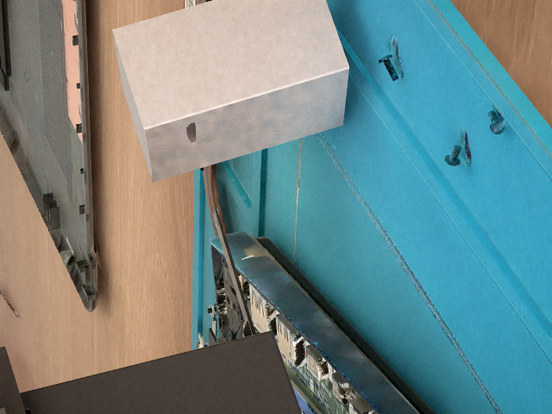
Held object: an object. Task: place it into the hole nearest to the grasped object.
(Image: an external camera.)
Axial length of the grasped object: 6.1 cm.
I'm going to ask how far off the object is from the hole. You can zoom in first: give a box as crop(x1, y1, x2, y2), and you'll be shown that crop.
crop(90, 90, 380, 380)
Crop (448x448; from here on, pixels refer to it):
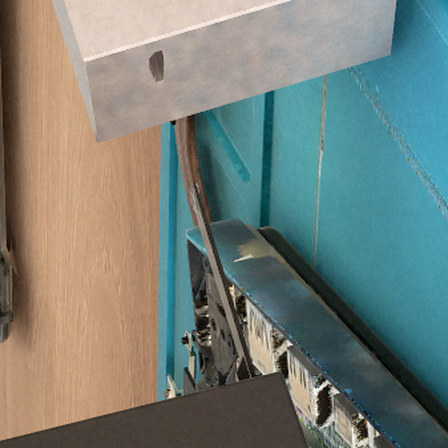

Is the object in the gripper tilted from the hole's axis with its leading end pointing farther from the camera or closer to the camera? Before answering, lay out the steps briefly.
If it were straight, the object would be seen about 74° from end-on
It's seen about 69° from end-on
Its back end leans 74 - 69 = 5° closer to the camera, so its leading end points farther from the camera
Answer: farther

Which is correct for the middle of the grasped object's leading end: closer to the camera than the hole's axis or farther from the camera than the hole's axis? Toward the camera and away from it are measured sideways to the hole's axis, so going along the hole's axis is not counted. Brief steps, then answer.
Leading end at (194, 195), hole at (156, 67)
Gap along the axis ≈ 25.1 mm
Pushed straight in, it lands at (151, 65)
Its miss has a component of 3.3 px closer to the camera
Scale that way ≈ 1.84 px/mm
Offset = 3.3 / 1.84 = 1.8 mm
Answer: closer

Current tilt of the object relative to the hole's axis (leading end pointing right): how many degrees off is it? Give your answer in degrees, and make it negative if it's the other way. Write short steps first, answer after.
Leading end at (194, 195)
30 mm back along its center line: (240, 352)
If it were straight, that would be at (246, 354)
The difference has a component of 4.4 px left
At about 5.85 px/mm, that's 4.4 / 5.85 = 0.8 mm
Its back end leans asin(0.8 / 30) = 2° that way, so its leading end points right
Answer: 2

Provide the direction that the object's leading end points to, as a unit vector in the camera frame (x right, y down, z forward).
[-0.27, -0.89, 0.36]

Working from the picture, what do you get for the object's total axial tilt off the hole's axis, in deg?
5

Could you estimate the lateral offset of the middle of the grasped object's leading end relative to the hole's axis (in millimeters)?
1.9
